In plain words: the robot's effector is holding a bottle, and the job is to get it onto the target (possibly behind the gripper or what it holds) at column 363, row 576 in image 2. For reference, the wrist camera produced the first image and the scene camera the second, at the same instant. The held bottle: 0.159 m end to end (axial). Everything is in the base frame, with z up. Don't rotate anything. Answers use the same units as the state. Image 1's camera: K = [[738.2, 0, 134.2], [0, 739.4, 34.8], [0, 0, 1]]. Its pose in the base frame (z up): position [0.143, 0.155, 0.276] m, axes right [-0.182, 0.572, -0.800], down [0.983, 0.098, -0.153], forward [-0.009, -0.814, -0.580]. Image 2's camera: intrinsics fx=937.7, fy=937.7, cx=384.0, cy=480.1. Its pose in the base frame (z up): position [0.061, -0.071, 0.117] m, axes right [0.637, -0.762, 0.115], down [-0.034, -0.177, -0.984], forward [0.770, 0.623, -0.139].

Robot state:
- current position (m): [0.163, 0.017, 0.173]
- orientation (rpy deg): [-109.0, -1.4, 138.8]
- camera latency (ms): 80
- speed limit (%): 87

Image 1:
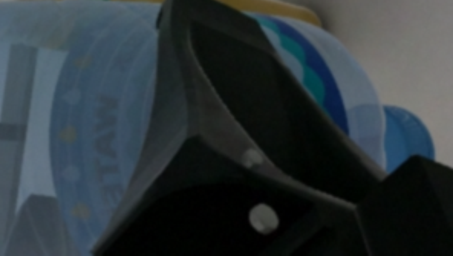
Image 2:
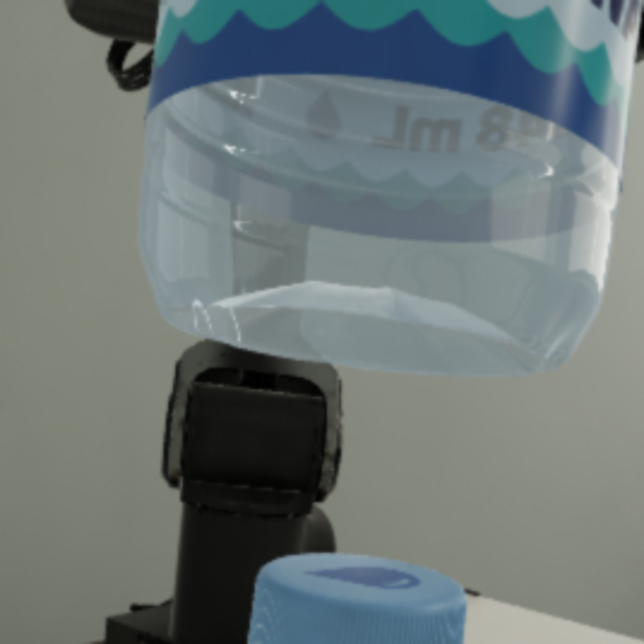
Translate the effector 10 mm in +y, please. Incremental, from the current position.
[0.000, 0.010, 0.000]
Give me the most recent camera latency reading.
80 ms
